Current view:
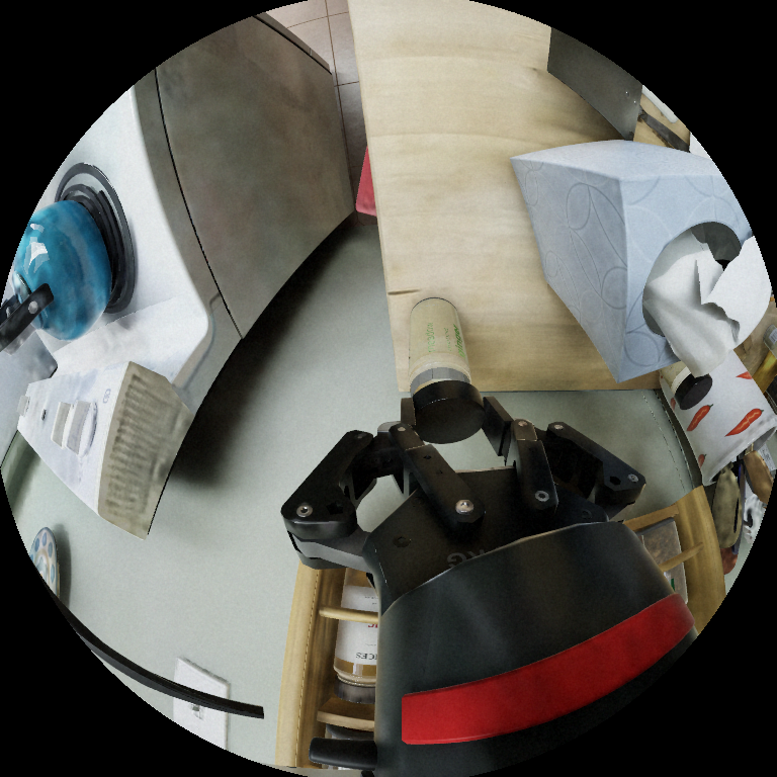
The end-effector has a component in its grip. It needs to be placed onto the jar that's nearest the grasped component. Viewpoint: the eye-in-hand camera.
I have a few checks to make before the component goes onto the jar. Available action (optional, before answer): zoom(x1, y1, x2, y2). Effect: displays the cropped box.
zoom(380, 320, 520, 460)
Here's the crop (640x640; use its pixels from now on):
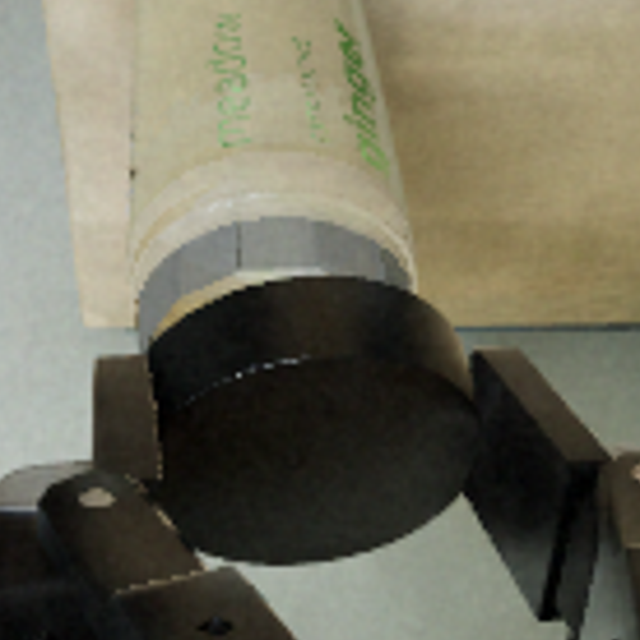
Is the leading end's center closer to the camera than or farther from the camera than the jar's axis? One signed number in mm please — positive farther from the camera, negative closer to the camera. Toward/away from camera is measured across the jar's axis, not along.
-3.5
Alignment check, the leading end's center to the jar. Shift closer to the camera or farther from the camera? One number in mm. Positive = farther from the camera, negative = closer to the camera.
+3.5
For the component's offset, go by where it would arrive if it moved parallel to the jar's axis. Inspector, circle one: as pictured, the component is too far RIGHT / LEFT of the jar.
Right
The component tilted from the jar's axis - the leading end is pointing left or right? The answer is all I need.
Left
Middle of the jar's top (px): [278, 359]
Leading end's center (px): [298, 395]
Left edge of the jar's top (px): [136, 369]
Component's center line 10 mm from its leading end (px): [307, 450]
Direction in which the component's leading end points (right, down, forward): [0.01, -0.72, 0.69]
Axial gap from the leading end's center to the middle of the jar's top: 9.8 mm
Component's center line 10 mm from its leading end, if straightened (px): [302, 451]
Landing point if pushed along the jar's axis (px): [295, 343]
